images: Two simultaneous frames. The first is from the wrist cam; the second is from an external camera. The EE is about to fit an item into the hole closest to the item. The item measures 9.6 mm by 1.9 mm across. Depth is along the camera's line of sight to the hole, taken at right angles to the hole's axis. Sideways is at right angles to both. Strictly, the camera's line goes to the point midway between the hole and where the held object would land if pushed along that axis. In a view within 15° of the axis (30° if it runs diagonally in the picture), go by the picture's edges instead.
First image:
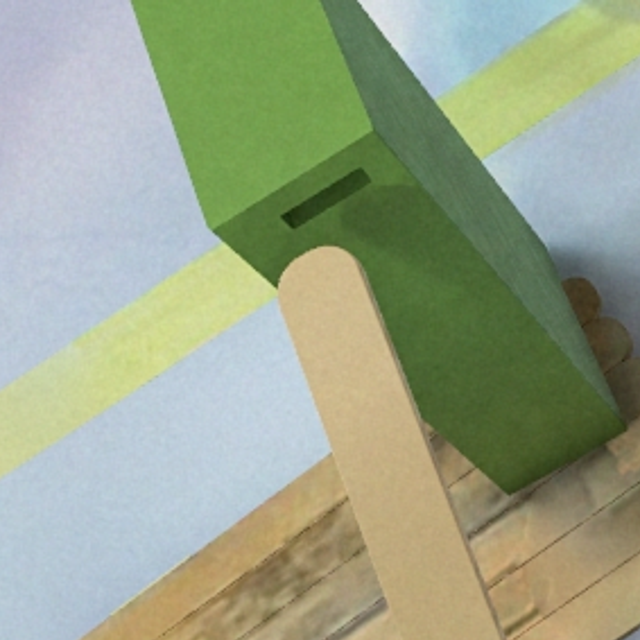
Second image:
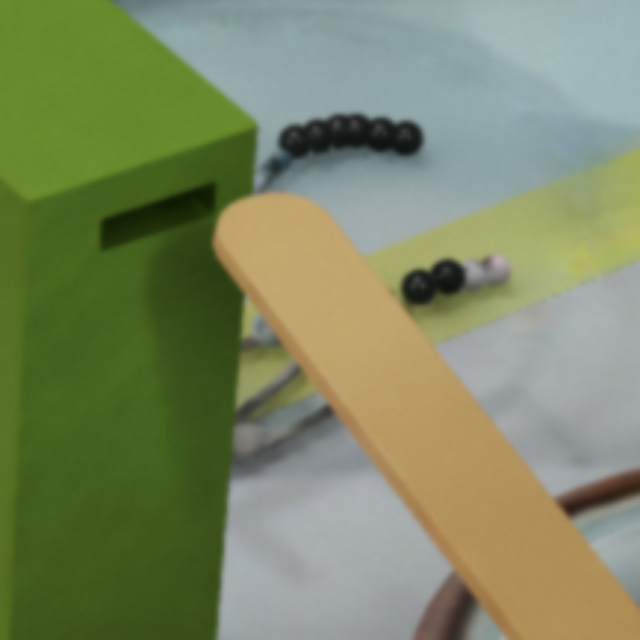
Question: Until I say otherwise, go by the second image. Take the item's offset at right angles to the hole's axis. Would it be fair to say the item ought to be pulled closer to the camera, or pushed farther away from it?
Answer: pushed

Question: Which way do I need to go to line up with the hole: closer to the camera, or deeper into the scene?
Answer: Deeper into the scene.

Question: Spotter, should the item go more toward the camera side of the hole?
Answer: No

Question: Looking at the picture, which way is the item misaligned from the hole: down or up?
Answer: Up

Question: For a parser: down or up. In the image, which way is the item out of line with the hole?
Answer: up

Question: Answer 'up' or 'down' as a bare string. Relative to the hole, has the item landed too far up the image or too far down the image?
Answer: up

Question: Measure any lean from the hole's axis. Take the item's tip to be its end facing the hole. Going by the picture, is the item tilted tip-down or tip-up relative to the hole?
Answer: tip-up

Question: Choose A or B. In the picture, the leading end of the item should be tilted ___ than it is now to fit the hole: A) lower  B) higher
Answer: A

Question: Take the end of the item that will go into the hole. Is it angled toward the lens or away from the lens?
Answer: Toward the lens
